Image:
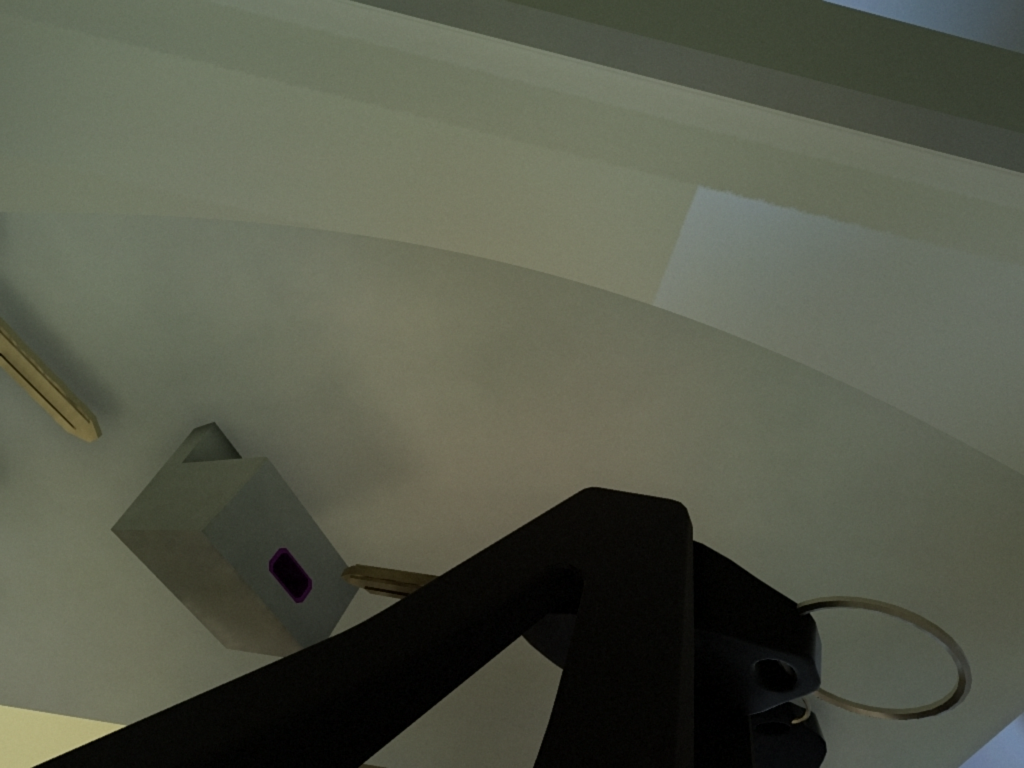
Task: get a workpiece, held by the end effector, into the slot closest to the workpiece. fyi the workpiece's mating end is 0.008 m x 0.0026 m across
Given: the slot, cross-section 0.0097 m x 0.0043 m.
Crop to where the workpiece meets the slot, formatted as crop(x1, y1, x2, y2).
crop(200, 480, 460, 740)
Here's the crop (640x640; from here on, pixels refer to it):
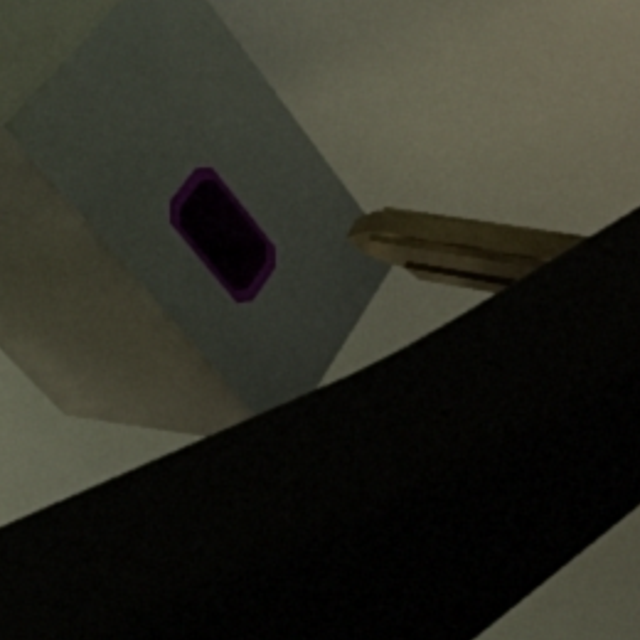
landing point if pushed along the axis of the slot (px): [226, 229]
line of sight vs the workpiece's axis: 45 deg
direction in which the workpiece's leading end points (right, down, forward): [-0.85, 0.05, 0.52]

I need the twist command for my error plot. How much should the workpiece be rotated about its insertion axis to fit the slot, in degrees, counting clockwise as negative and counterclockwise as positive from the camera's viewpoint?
-13°
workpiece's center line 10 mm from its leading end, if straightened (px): [465, 242]
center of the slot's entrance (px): [224, 235]

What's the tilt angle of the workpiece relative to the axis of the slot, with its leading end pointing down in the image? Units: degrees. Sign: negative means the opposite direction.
-4

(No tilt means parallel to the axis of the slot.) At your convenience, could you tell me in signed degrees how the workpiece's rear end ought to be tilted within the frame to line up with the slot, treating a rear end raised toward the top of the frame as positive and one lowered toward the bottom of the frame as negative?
+4°
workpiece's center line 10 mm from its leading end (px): [462, 253]

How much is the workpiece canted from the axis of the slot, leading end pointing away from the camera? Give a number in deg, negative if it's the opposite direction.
1

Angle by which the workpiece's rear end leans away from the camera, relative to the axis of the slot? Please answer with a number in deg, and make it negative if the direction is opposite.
-1
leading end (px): [361, 236]
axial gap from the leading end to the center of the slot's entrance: 14.4 mm
